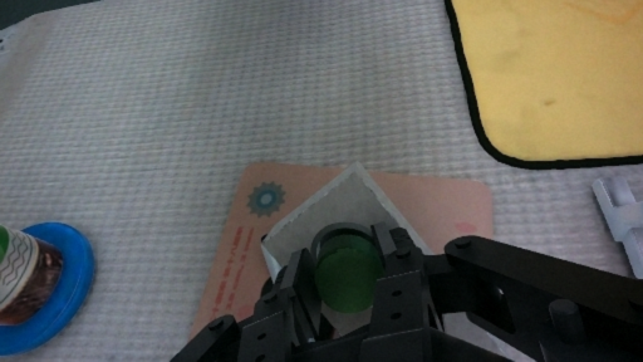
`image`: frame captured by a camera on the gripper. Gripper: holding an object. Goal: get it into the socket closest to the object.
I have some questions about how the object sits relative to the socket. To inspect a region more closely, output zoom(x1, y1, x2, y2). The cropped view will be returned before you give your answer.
zoom(280, 200, 410, 330)
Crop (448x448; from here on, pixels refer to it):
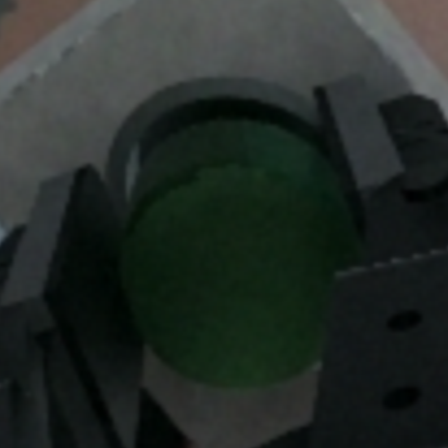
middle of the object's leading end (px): (235, 221)
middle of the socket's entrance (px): (235, 200)
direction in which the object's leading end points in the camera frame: [0.05, -0.18, 0.98]
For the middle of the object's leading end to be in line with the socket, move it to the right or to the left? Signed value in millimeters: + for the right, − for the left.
0
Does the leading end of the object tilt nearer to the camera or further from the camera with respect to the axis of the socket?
further
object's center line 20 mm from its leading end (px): (239, 289)
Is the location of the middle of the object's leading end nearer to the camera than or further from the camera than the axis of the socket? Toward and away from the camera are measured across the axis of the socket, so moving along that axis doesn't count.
further
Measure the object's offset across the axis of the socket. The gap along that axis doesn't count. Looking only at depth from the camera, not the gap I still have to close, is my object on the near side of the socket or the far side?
It's on the far side.
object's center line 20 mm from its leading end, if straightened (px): (225, 296)
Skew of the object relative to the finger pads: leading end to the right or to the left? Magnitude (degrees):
0 deg
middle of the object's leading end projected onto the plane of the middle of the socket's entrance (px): (237, 211)
